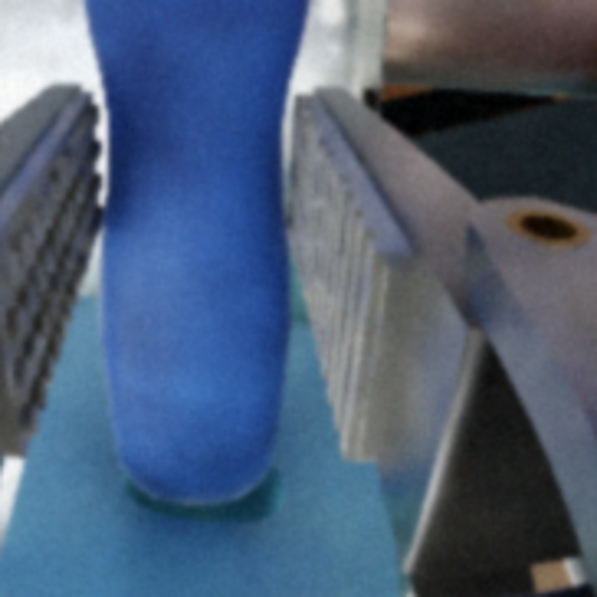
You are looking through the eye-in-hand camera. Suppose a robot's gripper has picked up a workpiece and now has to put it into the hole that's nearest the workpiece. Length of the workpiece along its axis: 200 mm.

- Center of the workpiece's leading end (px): (196, 489)
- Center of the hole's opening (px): (204, 482)
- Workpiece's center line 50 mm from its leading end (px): (194, 295)
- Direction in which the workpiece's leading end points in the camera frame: [-0.02, 0.90, 0.44]
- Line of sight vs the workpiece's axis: 39°
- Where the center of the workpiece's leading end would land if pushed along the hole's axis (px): (195, 494)
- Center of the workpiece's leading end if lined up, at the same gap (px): (206, 478)
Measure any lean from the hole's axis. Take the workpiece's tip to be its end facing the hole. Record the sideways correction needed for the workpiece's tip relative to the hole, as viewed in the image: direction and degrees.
Left, 8°
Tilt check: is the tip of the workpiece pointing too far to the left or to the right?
right
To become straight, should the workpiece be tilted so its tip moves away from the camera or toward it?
It should be tilted so its tip moves toward the camera.
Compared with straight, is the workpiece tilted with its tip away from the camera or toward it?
It's tilted with its tip away from the camera.
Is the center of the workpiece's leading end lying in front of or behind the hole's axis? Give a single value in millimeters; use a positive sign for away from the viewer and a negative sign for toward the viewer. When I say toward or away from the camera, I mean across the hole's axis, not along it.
-4
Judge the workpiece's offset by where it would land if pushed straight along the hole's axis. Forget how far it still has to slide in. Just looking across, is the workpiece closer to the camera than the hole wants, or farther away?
closer
